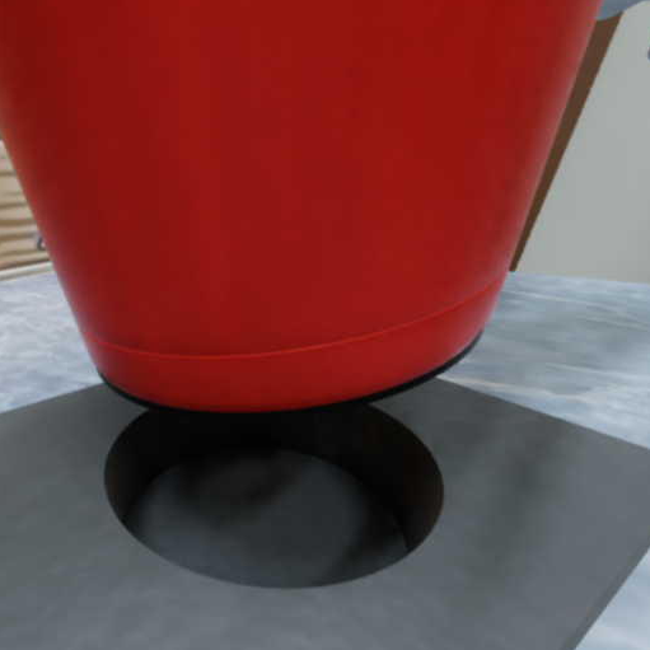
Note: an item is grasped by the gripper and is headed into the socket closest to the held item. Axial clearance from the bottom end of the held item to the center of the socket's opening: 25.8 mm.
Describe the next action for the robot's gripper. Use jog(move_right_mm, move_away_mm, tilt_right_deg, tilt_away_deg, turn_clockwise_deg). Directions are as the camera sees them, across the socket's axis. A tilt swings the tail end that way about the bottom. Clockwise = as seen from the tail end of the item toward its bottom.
jog(0.5, -6.1, 6, 6, 0)

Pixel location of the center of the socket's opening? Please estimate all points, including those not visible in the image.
(263, 450)

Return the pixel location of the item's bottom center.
(269, 316)

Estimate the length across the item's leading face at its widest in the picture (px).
390 px

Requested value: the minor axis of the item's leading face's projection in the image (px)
162 px

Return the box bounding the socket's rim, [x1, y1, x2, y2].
[104, 382, 443, 588]

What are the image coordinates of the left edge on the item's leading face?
(106, 333)

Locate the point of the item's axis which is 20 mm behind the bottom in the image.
(262, 181)

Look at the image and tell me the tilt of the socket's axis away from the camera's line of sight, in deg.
55°

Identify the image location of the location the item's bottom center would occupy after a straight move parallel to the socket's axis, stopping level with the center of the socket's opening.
(262, 434)
